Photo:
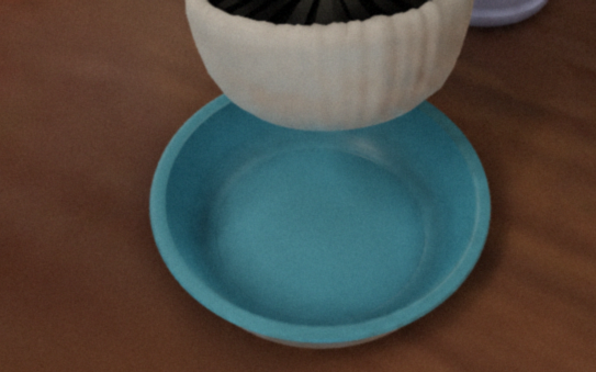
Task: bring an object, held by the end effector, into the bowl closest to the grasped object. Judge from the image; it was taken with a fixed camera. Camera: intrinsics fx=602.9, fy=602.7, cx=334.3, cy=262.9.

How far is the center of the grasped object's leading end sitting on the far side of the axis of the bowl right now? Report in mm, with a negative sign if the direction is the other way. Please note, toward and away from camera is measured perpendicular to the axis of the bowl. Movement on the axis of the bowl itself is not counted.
2
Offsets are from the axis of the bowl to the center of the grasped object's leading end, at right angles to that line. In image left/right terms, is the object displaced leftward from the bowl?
No
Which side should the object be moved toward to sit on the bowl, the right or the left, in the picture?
left
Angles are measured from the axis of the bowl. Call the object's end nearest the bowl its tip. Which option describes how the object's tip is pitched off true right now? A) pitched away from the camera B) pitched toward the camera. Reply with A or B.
B
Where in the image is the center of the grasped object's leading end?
(334, 85)
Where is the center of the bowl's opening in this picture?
(321, 185)
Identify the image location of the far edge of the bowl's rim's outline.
(324, 77)
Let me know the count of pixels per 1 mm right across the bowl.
4.7
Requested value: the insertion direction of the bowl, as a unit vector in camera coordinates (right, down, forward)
[-0.03, 0.52, 0.85]
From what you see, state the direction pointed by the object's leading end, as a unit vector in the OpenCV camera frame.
[0.05, 0.74, 0.68]
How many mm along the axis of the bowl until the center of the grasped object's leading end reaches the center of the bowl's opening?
26 mm
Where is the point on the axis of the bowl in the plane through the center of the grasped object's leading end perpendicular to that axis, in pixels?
(322, 91)
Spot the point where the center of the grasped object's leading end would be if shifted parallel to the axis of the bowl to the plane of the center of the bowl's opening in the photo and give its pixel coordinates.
(331, 179)
